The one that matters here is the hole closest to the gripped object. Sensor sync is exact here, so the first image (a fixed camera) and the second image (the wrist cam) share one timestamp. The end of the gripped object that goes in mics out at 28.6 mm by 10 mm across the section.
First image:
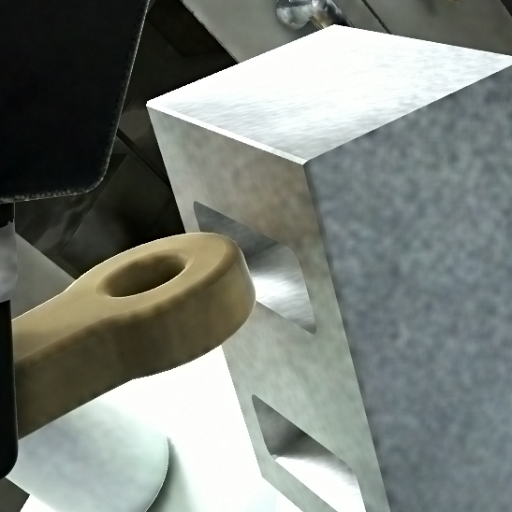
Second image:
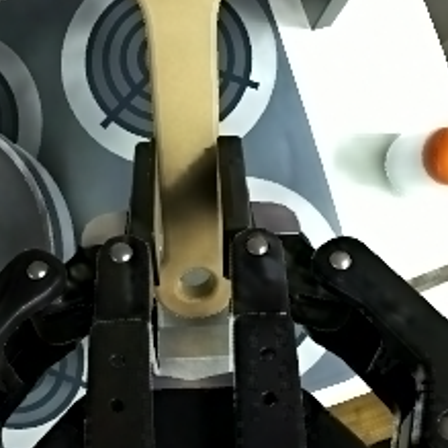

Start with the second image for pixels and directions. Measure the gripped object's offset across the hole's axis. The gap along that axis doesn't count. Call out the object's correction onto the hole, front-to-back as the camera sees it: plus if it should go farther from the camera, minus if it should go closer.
+2.6 mm

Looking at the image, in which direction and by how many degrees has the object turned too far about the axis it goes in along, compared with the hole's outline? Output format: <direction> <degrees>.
counterclockwise 5

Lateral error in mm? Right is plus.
-1.7 mm

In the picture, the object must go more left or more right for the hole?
More right

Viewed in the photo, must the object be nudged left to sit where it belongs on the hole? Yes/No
No
